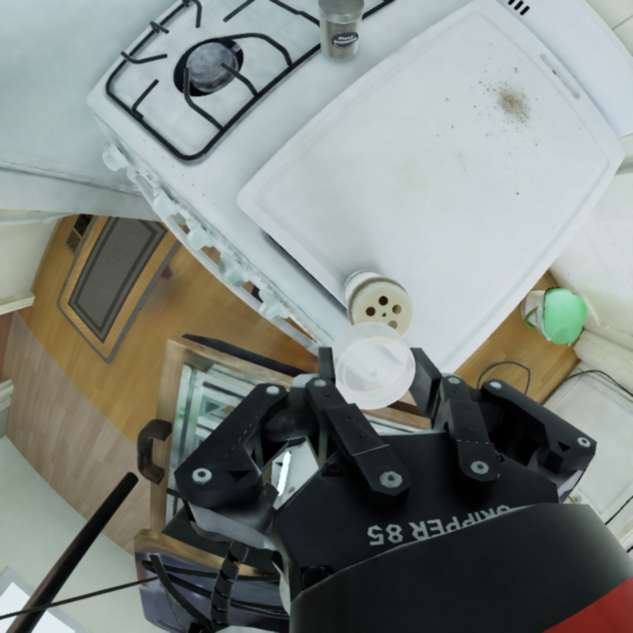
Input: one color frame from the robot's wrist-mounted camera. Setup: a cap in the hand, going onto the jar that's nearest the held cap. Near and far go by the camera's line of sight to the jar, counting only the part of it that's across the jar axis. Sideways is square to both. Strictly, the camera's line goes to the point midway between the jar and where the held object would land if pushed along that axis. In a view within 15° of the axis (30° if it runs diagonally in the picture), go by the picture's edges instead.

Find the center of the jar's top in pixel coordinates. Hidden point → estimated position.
x=384, y=314
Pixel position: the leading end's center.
x=368, y=359
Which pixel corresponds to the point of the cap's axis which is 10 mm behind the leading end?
x=371, y=367
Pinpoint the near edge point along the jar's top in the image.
x=369, y=287
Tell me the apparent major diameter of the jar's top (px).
63
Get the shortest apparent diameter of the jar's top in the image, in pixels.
60
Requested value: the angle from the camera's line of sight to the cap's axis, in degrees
27.6
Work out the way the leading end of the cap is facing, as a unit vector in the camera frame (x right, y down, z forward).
[-0.01, -0.31, 0.95]
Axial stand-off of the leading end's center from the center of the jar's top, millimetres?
28.1 mm
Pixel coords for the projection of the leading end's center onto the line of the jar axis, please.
x=393, y=325
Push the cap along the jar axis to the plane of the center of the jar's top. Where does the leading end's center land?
x=363, y=344
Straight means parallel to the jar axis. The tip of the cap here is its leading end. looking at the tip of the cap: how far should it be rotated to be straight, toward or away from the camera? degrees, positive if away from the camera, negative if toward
+6.3°
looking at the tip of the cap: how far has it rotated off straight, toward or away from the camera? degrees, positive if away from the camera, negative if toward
-6.3°
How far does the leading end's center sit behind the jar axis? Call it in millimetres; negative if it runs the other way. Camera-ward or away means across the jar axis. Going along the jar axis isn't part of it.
9.9
